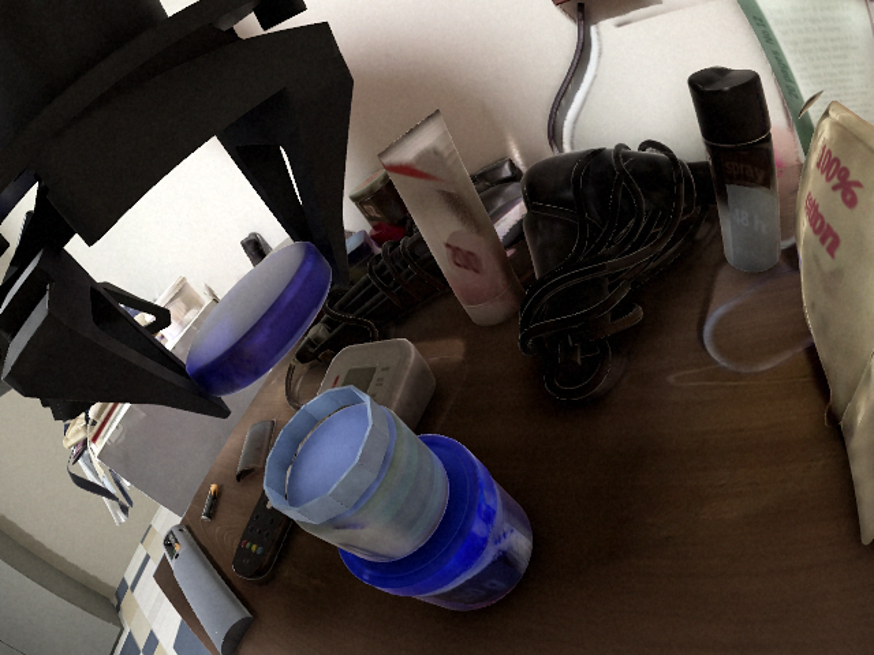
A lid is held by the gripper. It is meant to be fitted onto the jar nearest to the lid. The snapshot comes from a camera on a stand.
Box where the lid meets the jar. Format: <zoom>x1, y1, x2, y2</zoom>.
<zoom>230, 230, 590, 590</zoom>
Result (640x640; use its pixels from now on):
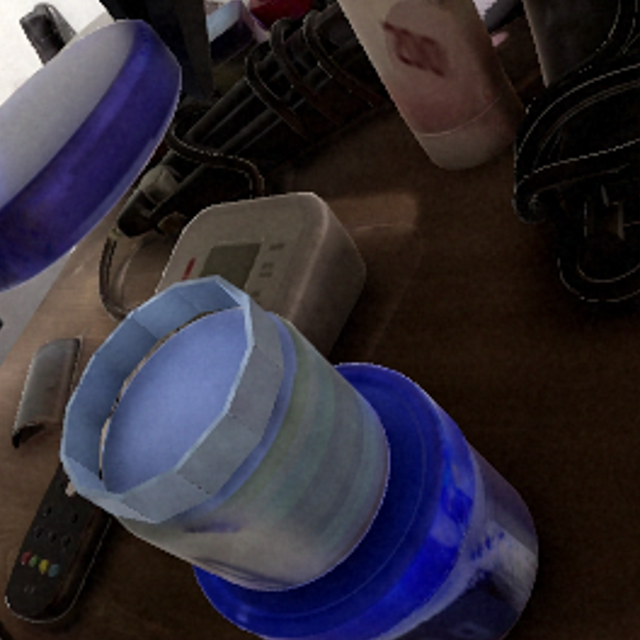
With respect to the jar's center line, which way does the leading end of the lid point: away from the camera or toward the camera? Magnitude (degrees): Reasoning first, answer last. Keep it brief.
Leading end at (67, 175)
10 mm back along its center line: (32, 139)
If it were straight, that would be at (31, 138)
The difference has a component of 0.7 px toward the camera
At about 1.14 px/mm, that's 0.7 / 1.14 = 0.6 mm
Its tail end leans asin(0.6 / 10) = 3° that way, so its leading end points away from the camera
Answer: Away, 3°
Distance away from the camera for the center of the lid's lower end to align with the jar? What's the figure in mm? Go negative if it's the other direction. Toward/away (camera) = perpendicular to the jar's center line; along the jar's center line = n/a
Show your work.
Leading end at (67, 175), jar at (148, 380)
Gap along the axis ≈ 38.1 mm
Pushed straight on, it lands at (191, 297)
Its miss has a component of 21.1 px away from the camera
Scale that way ≈ 2.47 px/mm
Offset = 21.1 / 2.47 = 8.5 mm
Answer: -8.5
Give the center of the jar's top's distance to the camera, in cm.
14.7 cm
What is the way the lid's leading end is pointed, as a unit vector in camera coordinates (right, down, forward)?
[0.48, 0.66, 0.58]
